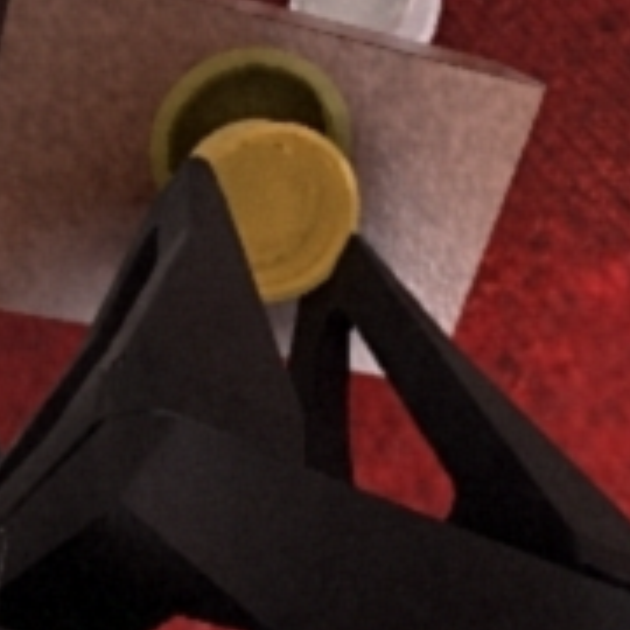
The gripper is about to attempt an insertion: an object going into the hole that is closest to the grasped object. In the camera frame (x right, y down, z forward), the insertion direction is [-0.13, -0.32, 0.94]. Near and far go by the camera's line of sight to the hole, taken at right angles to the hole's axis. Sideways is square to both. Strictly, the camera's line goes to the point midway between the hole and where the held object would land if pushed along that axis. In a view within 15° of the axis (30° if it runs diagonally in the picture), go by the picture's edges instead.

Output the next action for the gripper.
Tilt the object's rear end 10° to the left and 3° away from the viewer, pivoting on its leading end. Move the object 5.0 mm to the right and 6.5 mm toward the viewer. Then guide it straight in.
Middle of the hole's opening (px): x=252, y=148
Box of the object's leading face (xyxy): [172, 119, 325, 275]
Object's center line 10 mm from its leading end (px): x=268, y=210
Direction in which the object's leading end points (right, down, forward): [-0.25, -0.19, 0.95]
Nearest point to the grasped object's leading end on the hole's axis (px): x=257, y=156
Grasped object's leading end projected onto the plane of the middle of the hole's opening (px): x=245, y=189
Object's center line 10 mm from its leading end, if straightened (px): x=261, y=218
